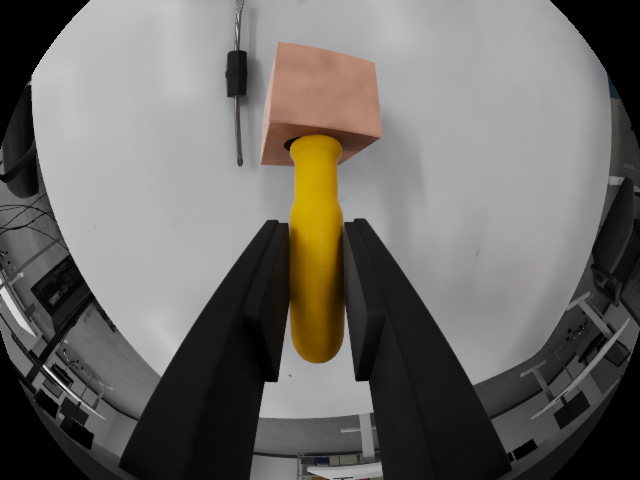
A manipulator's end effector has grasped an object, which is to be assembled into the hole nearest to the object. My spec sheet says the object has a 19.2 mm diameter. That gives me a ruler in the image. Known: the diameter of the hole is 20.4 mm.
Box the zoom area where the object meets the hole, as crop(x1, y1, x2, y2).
crop(140, 70, 420, 350)
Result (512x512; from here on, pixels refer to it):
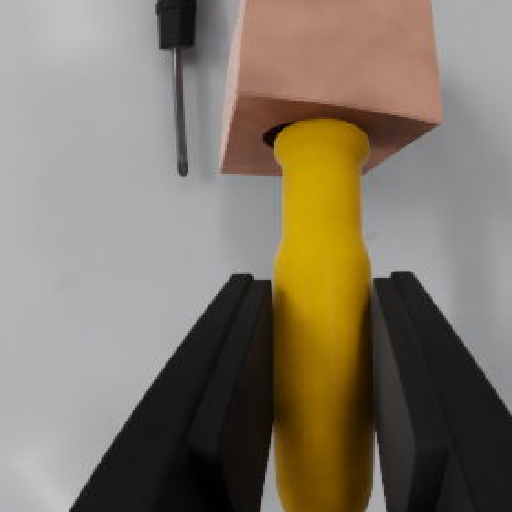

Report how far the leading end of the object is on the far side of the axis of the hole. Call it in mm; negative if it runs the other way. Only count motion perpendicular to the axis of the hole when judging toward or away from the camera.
-3.4

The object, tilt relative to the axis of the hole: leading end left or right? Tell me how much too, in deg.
0°

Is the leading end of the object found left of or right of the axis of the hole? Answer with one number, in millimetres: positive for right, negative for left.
2.3

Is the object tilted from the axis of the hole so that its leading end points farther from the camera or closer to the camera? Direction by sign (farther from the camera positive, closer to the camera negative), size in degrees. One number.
10

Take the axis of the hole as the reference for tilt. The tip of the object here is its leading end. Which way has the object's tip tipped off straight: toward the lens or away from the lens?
Away from the lens, by 10°.

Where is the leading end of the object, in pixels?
(321, 140)

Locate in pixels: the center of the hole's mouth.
(310, 139)

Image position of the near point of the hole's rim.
(310, 121)

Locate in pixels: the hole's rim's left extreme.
(263, 140)

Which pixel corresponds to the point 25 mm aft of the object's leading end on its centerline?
(322, 257)

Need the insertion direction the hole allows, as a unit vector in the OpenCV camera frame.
[0.01, -1.00, -0.04]

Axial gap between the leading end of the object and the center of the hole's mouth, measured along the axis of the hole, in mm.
1.5 mm

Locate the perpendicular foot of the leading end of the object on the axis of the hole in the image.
(310, 146)

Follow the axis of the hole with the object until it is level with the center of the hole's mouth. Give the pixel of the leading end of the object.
(321, 133)
